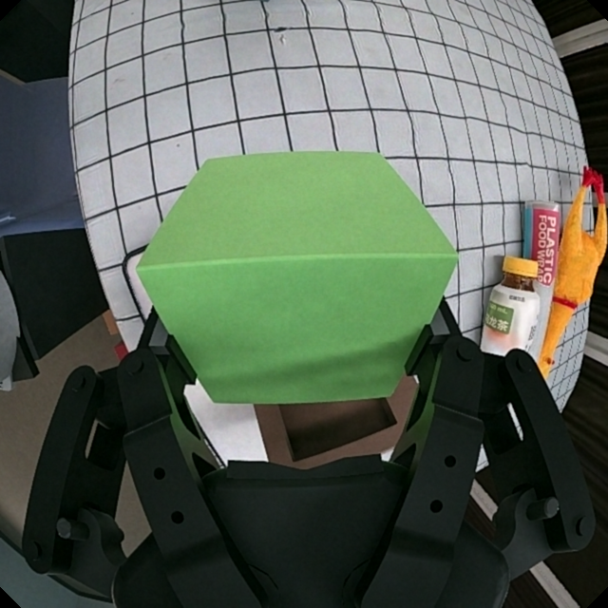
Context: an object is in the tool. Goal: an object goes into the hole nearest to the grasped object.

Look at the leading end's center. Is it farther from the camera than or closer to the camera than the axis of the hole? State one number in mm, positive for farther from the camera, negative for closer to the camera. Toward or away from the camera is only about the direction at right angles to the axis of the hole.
+3
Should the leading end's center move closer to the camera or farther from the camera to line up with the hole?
closer
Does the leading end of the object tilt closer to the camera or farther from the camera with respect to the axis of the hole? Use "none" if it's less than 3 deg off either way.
closer
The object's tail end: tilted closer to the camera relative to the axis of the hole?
no
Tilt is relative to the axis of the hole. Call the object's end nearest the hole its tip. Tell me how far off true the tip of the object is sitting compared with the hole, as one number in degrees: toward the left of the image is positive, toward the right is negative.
6.8°
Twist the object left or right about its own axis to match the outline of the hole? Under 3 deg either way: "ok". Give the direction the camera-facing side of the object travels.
right
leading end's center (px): [299, 332]
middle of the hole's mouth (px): [328, 396]
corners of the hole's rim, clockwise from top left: [265, 368], [356, 337], [398, 423], [292, 462]
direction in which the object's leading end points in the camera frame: [0.01, 0.68, 0.74]
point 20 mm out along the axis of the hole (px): [326, 386]
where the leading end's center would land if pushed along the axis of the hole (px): [315, 394]
